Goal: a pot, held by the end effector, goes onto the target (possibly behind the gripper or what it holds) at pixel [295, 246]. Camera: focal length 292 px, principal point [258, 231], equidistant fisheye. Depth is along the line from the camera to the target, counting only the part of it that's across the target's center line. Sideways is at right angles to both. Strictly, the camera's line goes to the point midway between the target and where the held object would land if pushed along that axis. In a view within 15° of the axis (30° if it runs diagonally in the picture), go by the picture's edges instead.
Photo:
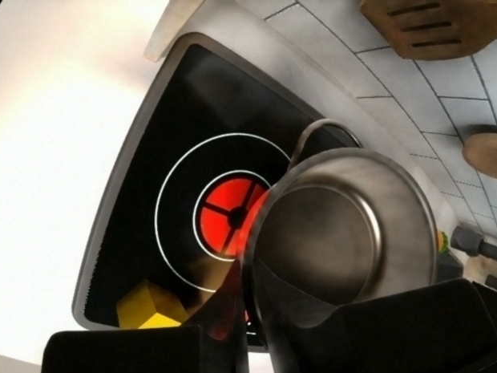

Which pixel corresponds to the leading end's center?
[316, 256]

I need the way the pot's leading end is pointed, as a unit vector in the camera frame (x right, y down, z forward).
[-0.26, -0.05, 0.96]

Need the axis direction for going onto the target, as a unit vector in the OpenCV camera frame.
[-0.49, -0.29, 0.82]

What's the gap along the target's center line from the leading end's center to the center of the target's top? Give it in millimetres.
31.8 mm

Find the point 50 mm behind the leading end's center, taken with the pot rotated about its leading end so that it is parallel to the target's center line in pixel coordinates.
[373, 288]

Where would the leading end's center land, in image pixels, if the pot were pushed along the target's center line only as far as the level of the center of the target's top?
[289, 241]

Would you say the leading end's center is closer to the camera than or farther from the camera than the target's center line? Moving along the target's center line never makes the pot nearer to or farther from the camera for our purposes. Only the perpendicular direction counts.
closer

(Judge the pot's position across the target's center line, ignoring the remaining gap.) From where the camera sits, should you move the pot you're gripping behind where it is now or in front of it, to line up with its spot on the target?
Behind

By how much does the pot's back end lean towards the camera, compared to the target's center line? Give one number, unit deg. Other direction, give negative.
19.7

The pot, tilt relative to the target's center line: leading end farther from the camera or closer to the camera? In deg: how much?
farther, 19.7°

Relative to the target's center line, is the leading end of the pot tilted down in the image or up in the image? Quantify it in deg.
down, 5.8°

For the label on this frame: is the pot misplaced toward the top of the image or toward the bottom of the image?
Top
